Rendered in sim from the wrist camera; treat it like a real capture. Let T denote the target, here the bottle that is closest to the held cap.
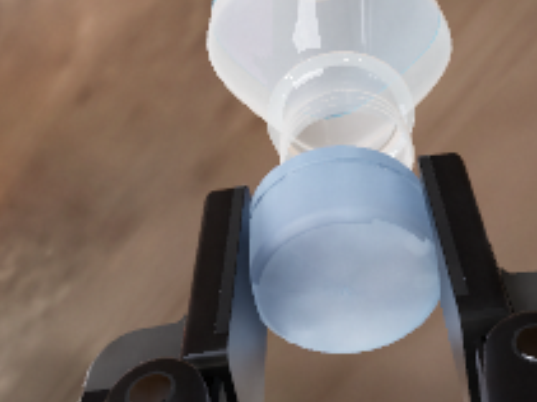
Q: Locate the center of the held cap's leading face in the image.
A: x=338, y=216
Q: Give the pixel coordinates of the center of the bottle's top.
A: x=347, y=163
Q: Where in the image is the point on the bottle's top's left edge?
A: x=280, y=172
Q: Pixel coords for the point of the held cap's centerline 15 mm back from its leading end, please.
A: x=346, y=286
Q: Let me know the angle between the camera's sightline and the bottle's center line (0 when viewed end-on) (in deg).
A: 37 degrees
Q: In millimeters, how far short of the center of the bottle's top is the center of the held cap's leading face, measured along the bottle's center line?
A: 22.0 mm
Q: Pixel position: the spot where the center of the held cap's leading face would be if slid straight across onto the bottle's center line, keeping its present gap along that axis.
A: x=359, y=242
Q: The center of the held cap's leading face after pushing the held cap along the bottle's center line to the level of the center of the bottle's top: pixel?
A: x=329, y=140
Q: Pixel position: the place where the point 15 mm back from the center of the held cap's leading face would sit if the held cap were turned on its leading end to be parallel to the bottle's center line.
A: x=347, y=283
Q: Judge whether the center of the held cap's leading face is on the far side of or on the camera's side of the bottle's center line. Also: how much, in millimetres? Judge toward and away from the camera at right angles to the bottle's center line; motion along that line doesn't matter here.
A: camera's side, 6.2 mm
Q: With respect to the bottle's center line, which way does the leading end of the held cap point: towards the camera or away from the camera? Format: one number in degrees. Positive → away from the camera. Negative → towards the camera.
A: -2
